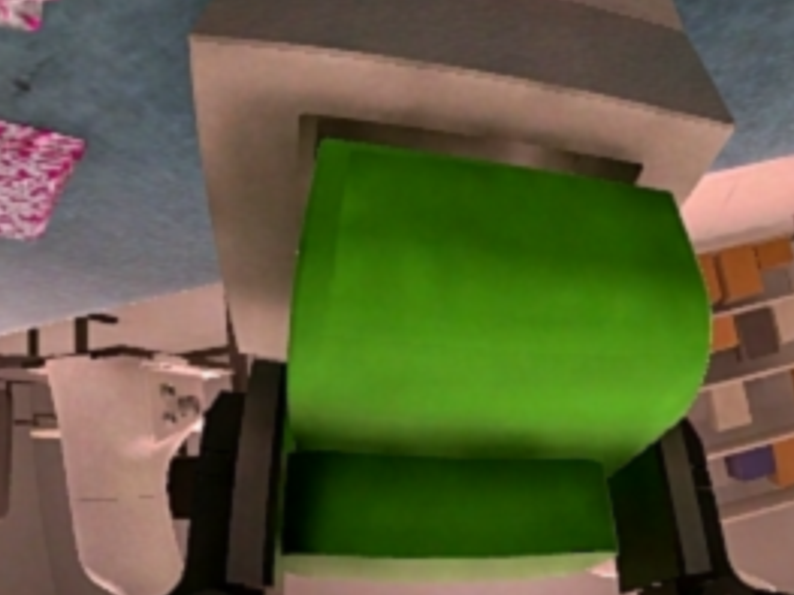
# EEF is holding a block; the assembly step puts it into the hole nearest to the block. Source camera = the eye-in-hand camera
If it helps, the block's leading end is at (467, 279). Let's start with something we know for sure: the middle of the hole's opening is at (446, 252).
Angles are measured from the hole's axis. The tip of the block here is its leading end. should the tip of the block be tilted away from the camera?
no

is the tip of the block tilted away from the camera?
yes

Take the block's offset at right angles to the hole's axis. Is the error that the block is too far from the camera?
No

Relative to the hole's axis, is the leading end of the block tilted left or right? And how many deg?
0°

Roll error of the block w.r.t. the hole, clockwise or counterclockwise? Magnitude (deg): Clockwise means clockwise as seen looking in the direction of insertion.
Clockwise, 1°

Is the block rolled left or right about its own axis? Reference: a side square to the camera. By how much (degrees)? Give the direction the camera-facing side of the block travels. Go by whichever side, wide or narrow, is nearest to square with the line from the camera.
Right, 15°

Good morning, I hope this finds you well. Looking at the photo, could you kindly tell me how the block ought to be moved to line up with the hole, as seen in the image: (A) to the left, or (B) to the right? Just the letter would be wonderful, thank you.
A
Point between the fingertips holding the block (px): (464, 406)
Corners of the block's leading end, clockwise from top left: (320, 135), (674, 190), (557, 364), (312, 345)
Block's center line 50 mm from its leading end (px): (485, 532)
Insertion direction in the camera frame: [-0.09, -0.78, 0.62]
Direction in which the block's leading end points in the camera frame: [-0.10, -0.75, 0.65]
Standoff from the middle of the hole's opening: 10 mm
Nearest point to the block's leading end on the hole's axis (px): (447, 291)
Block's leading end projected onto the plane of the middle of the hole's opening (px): (465, 239)
